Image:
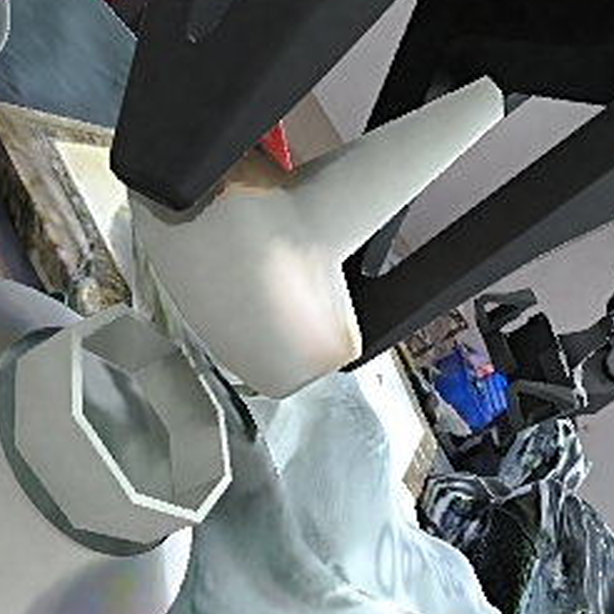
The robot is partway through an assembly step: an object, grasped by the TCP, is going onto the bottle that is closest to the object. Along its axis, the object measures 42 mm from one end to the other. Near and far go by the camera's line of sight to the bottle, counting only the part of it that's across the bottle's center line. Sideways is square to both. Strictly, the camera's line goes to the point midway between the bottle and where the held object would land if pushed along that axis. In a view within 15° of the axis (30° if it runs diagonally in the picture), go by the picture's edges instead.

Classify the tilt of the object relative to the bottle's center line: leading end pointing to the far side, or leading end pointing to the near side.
near side

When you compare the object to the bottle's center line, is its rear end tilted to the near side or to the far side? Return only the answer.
far side

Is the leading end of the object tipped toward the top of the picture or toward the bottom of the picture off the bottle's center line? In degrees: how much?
down, 3°

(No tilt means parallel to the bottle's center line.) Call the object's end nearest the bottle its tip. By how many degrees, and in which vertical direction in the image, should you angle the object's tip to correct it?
3° up

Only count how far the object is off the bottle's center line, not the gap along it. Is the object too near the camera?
No

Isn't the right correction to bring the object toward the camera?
Yes
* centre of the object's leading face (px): (217,284)
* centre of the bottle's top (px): (161,411)
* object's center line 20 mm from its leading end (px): (339,201)
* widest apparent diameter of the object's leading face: 283 px
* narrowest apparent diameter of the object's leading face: 85 px
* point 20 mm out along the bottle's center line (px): (284,348)
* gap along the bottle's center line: 0.0102 m
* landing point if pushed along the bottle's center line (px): (163,317)
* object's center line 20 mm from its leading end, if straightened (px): (341,210)
